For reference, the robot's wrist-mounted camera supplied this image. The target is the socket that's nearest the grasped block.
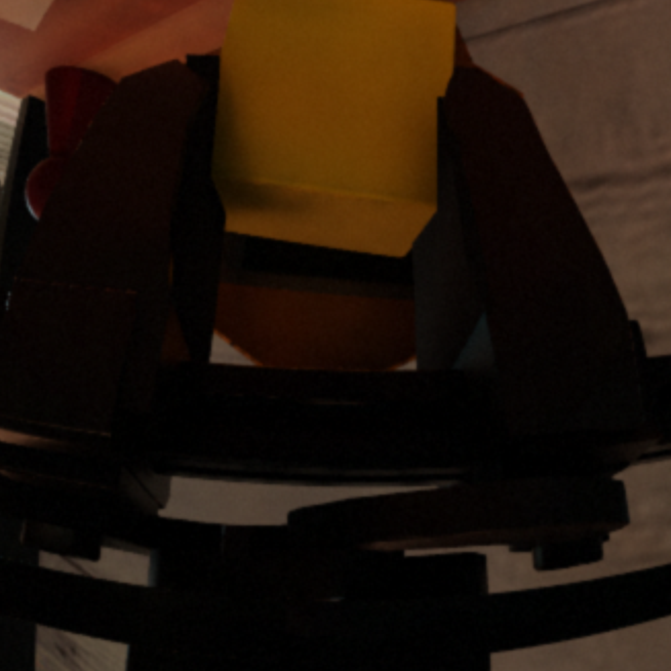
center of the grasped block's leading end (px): [325, 160]
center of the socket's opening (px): [336, 179]
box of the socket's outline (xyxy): [222, 82, 440, 285]
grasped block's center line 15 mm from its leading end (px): [329, 124]
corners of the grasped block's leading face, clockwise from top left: [253, 69], [421, 94], [404, 258], [219, 230]
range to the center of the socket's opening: 10.7 cm
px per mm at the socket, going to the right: 6.0
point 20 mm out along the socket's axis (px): [334, 136]
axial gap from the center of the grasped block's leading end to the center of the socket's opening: 3.6 mm
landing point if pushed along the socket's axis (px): [325, 166]

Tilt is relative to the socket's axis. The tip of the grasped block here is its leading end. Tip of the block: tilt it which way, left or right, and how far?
4° to the right

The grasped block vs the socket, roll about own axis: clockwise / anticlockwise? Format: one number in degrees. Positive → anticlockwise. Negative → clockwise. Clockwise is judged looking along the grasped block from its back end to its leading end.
-3

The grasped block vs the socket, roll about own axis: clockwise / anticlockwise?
clockwise

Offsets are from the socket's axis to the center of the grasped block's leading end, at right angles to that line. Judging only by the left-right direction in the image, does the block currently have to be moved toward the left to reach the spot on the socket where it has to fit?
No

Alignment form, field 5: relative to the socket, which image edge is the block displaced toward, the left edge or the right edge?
Left edge

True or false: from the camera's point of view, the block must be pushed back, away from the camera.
False

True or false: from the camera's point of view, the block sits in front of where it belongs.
False
